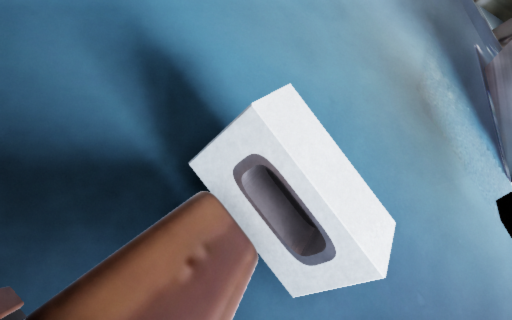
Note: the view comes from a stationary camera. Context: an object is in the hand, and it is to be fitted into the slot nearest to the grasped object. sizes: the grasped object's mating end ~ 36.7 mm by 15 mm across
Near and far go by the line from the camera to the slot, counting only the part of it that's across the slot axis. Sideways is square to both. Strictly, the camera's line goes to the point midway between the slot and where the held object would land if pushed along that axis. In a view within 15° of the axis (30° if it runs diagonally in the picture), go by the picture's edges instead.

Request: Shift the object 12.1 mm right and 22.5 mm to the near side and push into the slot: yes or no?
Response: No. Tilt the object's tail end 4 degrees left and 11 degrees to the far side, pivoting on its leading end. Turn it 2 degrees counterclockwise, as seen from its tail end. Then make that move, and slide it straight in.

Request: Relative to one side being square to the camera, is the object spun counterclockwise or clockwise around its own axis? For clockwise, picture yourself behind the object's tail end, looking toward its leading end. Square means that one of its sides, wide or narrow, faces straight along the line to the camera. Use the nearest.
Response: Clockwise
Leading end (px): (227, 225)
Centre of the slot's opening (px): (282, 212)
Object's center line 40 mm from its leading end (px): (164, 303)
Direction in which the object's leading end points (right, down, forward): [0.34, -0.32, 0.88]
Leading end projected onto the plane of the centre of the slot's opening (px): (231, 221)
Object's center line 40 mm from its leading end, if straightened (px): (149, 307)
